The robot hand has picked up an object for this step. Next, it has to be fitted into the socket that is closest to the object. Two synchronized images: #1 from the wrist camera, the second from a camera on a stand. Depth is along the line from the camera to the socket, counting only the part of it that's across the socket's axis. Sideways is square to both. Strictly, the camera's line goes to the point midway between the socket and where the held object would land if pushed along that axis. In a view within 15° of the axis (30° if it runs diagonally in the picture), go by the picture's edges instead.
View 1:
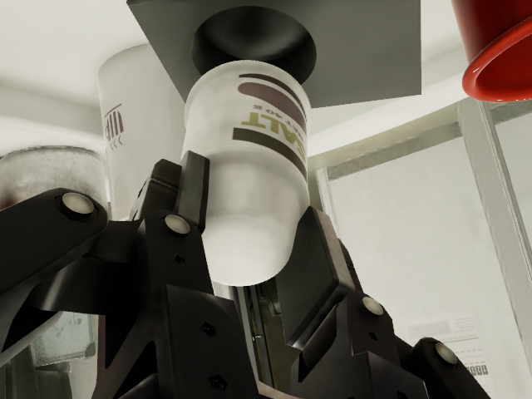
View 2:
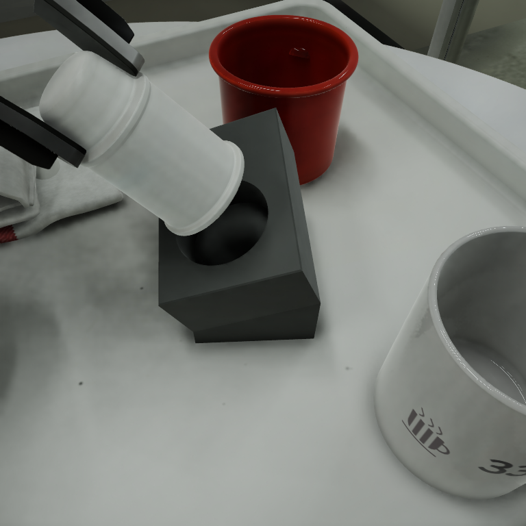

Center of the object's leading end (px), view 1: [248, 119]
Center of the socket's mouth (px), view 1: [253, 56]
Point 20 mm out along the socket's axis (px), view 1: [250, 97]
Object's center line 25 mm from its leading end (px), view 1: [245, 158]
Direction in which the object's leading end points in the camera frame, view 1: [0.02, -0.63, 0.77]
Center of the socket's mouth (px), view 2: [220, 220]
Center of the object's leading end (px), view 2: [204, 188]
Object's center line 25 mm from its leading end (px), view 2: [159, 155]
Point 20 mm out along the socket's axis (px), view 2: [203, 197]
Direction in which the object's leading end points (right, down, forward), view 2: [0.62, 0.43, 0.66]
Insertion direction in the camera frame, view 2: [0.31, 0.44, 0.84]
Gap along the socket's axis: 27 mm
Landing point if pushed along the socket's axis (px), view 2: [227, 221]
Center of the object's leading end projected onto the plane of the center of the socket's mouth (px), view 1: [252, 63]

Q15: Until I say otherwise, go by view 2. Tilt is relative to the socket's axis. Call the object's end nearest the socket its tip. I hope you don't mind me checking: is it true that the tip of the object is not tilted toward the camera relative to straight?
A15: No

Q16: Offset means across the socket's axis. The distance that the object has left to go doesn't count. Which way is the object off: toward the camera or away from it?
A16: Toward the camera, 3 mm.

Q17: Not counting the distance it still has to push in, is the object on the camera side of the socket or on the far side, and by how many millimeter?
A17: On the camera side, 3 mm.

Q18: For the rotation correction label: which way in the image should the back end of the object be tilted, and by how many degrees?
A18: Right, 15°

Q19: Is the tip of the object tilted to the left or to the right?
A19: The tip is tilted to the right.
